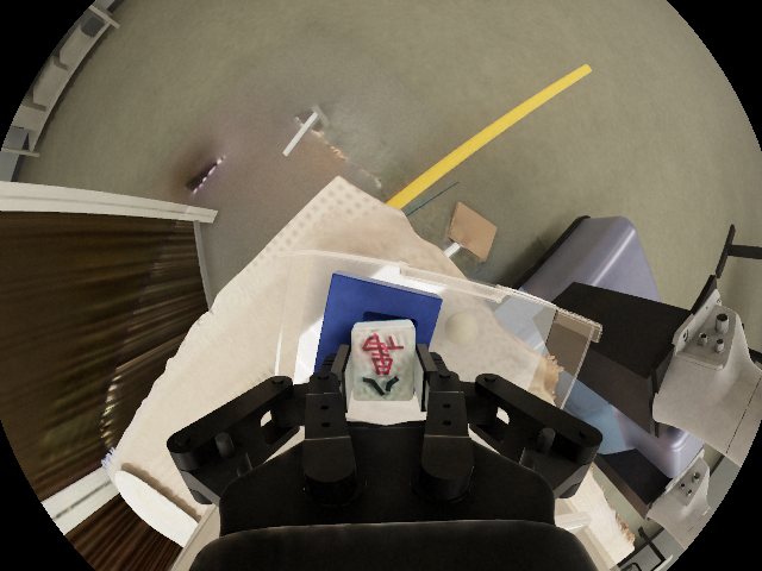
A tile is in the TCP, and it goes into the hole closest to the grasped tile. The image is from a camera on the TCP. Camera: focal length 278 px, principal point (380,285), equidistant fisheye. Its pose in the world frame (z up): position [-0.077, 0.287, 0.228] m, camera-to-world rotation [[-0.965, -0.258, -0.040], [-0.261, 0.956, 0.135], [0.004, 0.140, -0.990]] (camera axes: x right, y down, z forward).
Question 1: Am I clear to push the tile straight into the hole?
No. Tilt the tile's tail end 3° away from the viewer, pivoting on its leading end. Roll it 14° clockwise, as seen from its tail end. Then guide it straight in.
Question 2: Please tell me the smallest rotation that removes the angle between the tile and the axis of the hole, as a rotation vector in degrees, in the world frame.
[-3, -1, 0]
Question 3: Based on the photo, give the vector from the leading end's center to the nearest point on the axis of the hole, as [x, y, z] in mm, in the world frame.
[-0.4, -0.1, 0.0]
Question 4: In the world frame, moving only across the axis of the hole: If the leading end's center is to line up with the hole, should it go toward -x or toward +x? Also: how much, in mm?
0.4 mm -x
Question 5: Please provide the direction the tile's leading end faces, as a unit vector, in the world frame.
[-0.01, 0.05, -1.00]
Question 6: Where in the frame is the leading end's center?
(382,354)
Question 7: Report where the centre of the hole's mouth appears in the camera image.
(383,347)
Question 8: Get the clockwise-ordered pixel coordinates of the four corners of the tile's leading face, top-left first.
(353,318), (411,318), (410,387), (355,387)
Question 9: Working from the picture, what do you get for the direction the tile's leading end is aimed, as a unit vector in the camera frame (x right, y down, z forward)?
[0.00, -0.09, 1.00]
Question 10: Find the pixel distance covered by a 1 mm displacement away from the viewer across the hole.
1.5
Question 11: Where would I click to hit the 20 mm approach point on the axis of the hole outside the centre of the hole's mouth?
(383,359)
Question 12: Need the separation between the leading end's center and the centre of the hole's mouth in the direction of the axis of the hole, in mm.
12.2
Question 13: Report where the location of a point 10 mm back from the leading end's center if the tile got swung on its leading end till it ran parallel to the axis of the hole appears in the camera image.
(383,361)
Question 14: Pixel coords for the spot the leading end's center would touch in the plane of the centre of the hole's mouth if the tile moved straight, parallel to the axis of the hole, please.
(382,347)
